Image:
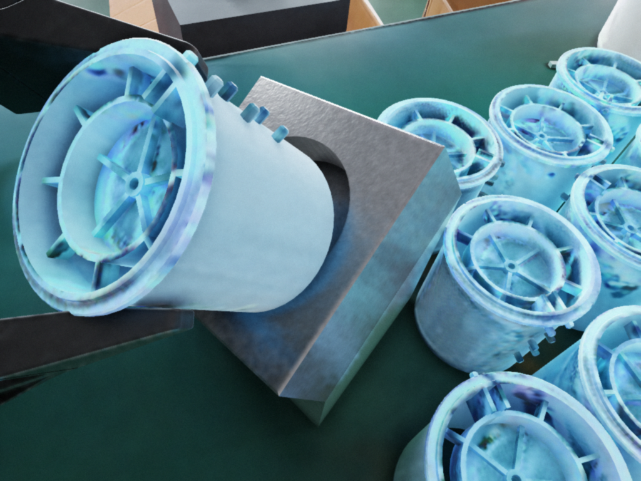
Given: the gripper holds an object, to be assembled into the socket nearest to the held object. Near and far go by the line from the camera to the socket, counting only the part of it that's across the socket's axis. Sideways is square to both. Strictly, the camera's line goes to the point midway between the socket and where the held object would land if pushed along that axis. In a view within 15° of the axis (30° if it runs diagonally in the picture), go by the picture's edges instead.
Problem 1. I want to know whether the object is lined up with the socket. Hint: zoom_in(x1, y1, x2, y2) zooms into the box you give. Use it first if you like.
zoom_in(10, 50, 400, 440)
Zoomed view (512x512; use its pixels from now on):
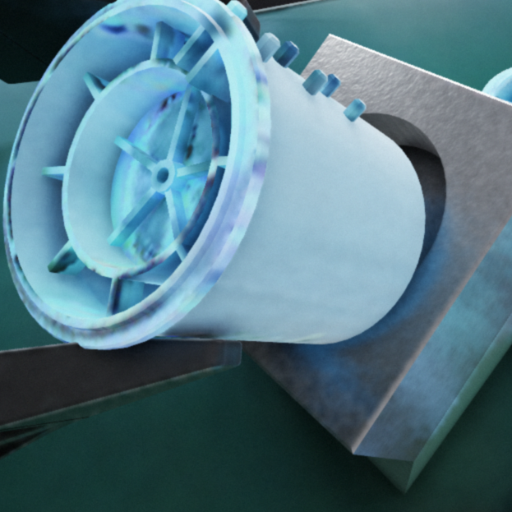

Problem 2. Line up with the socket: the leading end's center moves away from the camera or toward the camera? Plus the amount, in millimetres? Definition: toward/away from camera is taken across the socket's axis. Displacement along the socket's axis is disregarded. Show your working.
Leading end at (325, 230), socket at (342, 210)
Gap along the axis ≈ 6.0 mm
Pushed straight in, it lands at (338, 240)
Its miss has a component of 15.6 px toward the camera
Scale that way ≈ 3.28 px/mm
Offset = 15.6 / 3.28 = 4.8 mm
Answer: Away, 4.8 mm

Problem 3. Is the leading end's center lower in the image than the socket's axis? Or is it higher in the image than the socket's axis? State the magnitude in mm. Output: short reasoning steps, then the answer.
Leading end at (325, 230), socket at (342, 210)
Gap along the axis ≈ 6.0 mm
Pushed straight in, it lands at (338, 240)
Its miss has a component of 26.5 px down in the image
Scale that way ≈ 4.21 px/mm
Offset = 26.5 / 4.21 = 6.3 mm
Answer: Lower, 6.3 mm

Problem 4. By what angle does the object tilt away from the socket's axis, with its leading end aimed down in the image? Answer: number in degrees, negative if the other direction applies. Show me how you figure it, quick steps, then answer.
Leading end at (325, 230)
50 mm back along its center line: (136, 166)
If it were straight, that would be at (154, 110)
The difference has a component of 54.4 px down in the image
At about 6.5 px/mm, that's 54.4 / 6.5 = 8.4 mm
Its back end leans asin(8.4 / 50) = 10° that way, so its leading end points up in the image
Answer: -10
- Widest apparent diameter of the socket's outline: 224 px
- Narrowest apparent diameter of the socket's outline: 173 px
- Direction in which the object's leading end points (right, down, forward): [0.45, 0.17, 0.87]
